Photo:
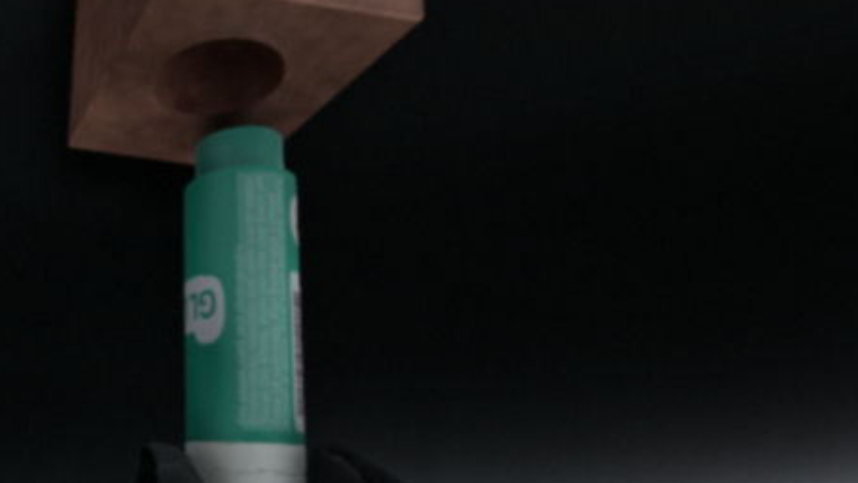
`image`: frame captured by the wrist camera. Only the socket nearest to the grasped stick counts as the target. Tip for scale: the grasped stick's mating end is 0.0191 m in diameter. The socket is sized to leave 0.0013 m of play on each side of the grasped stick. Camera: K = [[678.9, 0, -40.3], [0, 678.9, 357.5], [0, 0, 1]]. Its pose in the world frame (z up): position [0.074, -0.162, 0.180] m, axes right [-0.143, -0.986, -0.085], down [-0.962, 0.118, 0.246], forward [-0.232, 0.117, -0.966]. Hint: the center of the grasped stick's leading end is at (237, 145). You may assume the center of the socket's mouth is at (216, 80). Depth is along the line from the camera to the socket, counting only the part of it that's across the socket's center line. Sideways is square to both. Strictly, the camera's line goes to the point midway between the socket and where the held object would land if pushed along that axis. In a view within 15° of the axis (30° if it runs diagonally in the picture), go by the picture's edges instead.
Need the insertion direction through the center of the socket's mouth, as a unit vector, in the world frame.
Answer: [0.88, -0.18, -0.44]

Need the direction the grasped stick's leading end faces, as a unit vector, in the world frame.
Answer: [0.91, -0.14, -0.39]

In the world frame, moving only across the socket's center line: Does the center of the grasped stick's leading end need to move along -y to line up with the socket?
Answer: no

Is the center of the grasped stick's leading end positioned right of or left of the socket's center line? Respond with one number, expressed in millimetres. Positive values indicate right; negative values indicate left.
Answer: 3.7

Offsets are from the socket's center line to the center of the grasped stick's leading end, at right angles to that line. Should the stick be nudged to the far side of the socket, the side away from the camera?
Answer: No

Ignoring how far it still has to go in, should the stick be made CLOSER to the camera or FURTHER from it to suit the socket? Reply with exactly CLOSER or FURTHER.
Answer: CLOSER

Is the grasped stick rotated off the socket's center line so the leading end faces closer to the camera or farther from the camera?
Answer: closer

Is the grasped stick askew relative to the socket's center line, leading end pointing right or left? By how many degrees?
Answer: 1 degree left

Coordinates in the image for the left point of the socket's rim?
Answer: (151, 88)

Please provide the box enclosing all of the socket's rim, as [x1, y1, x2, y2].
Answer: [151, 38, 285, 115]

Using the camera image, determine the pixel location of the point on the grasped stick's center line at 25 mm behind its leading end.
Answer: (240, 275)

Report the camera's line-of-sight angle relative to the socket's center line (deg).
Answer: 56

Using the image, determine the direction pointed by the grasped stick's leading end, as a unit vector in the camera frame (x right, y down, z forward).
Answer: [0.04, -0.99, 0.15]

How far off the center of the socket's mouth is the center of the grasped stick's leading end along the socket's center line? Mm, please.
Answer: 5.4 mm

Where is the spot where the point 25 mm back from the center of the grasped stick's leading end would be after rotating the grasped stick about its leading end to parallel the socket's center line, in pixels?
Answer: (236, 272)

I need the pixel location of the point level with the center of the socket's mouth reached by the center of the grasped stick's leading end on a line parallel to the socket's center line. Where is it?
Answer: (237, 119)

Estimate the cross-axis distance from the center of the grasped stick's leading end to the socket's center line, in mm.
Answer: 13.8
